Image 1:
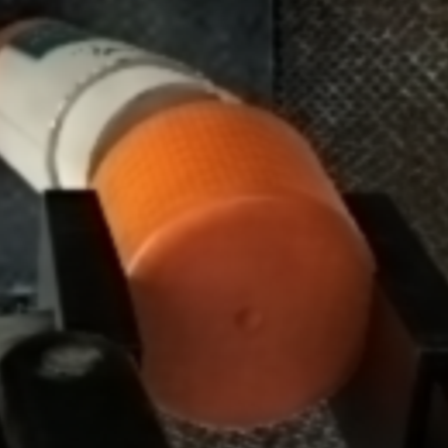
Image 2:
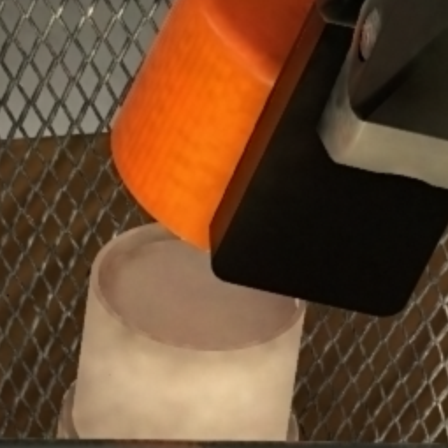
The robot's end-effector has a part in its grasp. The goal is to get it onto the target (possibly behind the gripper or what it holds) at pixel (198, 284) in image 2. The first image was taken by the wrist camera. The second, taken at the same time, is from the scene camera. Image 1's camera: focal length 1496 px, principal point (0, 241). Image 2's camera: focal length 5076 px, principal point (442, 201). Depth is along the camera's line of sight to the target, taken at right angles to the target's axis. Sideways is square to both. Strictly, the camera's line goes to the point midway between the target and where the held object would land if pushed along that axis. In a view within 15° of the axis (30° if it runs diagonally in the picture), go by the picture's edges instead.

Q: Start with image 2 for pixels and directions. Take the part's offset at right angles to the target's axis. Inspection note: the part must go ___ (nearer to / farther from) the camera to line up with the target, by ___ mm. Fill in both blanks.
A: Farther from, 1.3 mm
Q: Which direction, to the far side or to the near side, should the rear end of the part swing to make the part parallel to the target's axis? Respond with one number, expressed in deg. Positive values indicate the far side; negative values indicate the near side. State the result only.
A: +4
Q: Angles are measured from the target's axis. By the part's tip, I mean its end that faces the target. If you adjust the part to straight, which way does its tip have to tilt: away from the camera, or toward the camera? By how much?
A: Toward the camera, 4 degrees
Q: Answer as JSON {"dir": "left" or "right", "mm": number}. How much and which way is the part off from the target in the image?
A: {"dir": "right", "mm": 1.9}
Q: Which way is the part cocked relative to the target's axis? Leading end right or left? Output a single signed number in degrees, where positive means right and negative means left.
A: -15
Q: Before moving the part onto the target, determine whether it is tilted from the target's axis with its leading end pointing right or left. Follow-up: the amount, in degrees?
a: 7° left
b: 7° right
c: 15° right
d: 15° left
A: d
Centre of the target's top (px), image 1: (181, 178)
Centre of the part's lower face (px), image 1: (205, 214)
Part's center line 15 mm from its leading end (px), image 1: (230, 275)
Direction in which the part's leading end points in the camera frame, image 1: [-0.05, -0.44, 0.90]
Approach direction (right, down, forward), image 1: [-0.16, -0.20, 0.97]
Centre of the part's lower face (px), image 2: (230, 177)
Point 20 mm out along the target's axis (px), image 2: (218, 134)
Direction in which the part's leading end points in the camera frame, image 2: [-0.39, 0.71, 0.59]
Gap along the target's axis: 15.6 mm
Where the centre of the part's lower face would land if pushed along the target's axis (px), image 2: (215, 293)
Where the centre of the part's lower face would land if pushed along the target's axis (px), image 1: (169, 191)
